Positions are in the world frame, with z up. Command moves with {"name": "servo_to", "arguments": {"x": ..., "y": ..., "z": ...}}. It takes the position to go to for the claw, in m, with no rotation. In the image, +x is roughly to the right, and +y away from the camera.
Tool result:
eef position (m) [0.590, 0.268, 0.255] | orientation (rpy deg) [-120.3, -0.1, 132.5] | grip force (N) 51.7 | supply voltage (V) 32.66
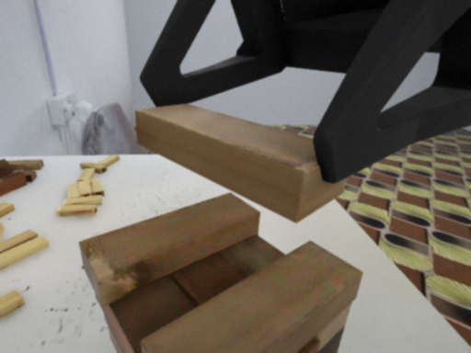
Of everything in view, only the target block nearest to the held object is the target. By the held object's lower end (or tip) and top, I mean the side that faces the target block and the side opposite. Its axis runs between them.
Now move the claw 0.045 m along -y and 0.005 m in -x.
{"name": "servo_to", "arguments": {"x": 0.585, "y": 0.223, "z": 0.255}}
